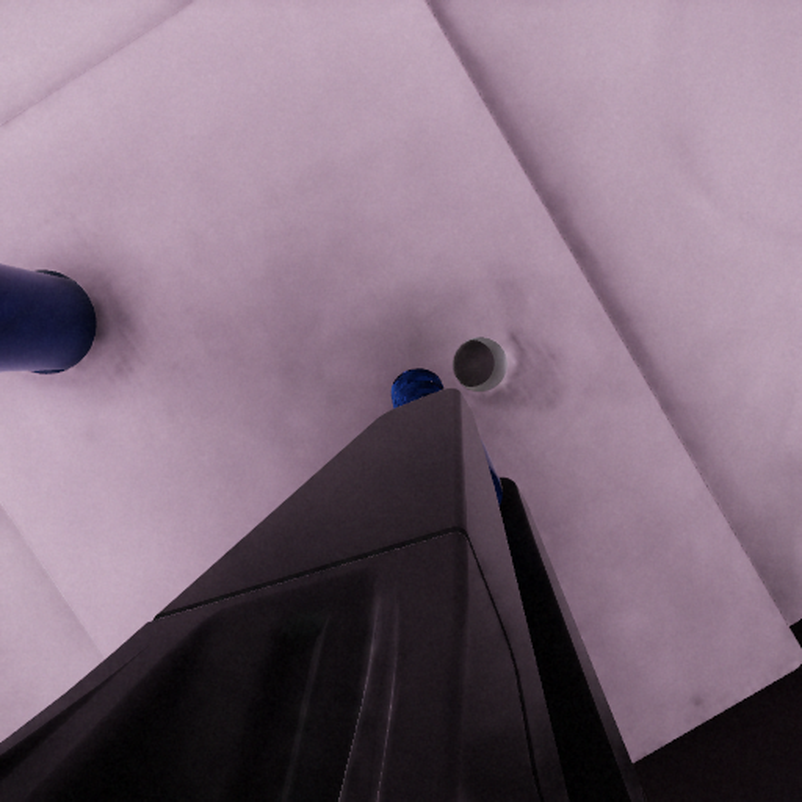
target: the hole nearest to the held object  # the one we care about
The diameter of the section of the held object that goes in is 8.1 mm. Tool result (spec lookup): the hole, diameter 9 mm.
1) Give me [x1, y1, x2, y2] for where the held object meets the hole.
[240, 210, 560, 530]
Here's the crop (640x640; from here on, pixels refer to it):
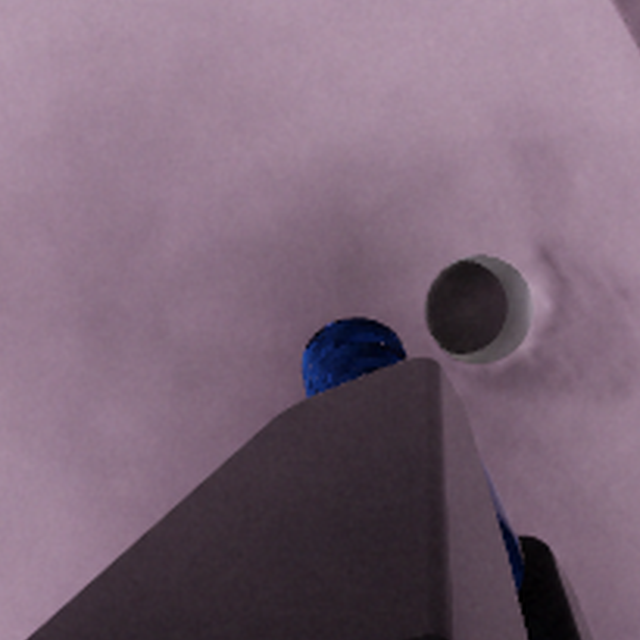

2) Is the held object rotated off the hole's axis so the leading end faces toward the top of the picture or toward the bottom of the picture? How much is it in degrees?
up, 25°

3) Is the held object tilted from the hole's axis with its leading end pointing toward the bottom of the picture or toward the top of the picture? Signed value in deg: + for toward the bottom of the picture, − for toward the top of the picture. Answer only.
-25

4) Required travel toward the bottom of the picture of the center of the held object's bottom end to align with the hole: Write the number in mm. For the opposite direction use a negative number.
-3.8

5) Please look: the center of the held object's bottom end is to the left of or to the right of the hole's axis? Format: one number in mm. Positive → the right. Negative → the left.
-11.1

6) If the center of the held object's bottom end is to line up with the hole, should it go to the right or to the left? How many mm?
right, 11.1 mm
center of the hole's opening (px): [479, 309]
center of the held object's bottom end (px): [352, 360]
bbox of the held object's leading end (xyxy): [300, 313, 403, 406]
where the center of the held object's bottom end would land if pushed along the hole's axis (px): [349, 354]
